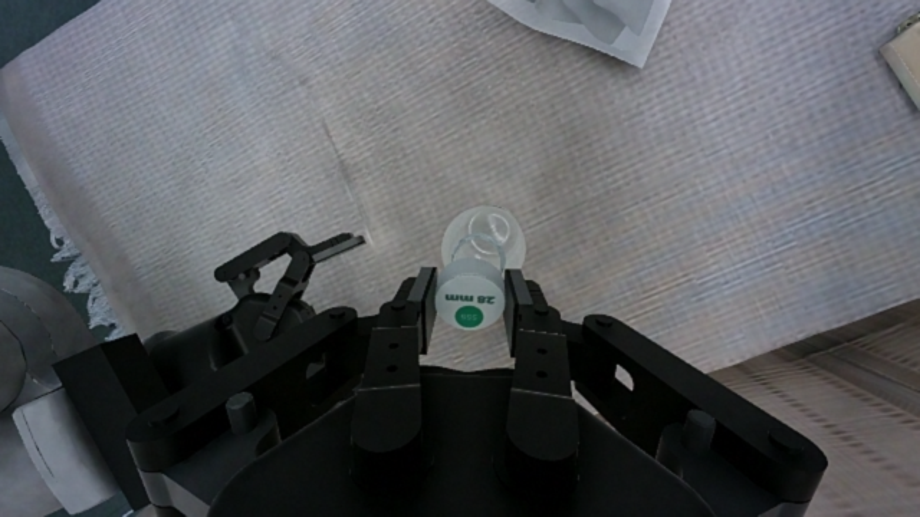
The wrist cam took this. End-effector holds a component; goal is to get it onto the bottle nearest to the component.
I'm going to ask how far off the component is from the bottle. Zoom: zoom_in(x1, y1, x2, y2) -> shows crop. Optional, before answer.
zoom_in(390, 190, 540, 340)
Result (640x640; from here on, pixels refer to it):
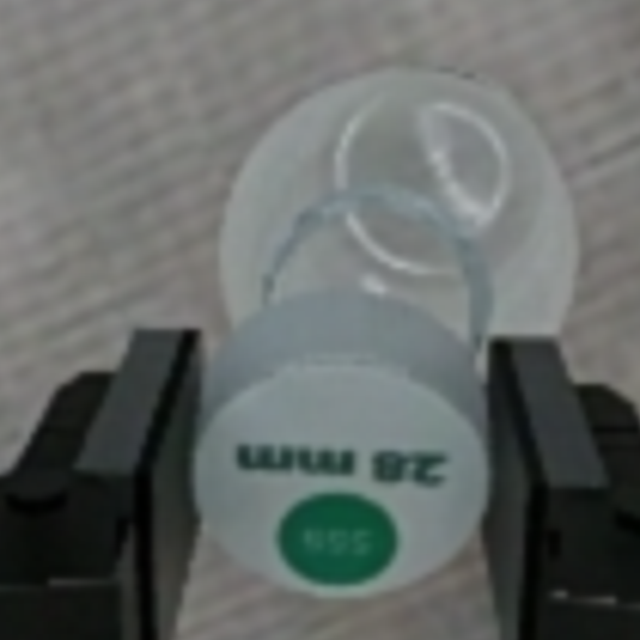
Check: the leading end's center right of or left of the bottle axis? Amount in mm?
Left, 0.2 mm
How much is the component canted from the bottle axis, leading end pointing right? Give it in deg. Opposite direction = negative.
-3.9
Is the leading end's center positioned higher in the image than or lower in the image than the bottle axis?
Lower
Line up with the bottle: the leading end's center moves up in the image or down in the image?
Up
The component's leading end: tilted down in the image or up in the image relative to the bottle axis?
Up
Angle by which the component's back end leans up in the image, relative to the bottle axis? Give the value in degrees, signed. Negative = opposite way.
-23.0
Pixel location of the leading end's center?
(342, 410)
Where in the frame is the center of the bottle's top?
(367, 319)
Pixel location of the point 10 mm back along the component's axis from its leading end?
(341, 466)
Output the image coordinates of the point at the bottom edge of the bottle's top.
(367, 419)
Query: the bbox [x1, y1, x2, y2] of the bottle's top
[268, 218, 469, 418]
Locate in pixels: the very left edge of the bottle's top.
(266, 318)
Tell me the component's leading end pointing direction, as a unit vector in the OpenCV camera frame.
[0.04, -0.51, 0.86]
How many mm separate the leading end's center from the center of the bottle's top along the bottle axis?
Can't tell exactly from nearly end-on: roughly 22 to 43 mm. A look from the side would settle it.
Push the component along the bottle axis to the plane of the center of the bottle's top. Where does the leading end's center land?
(365, 357)
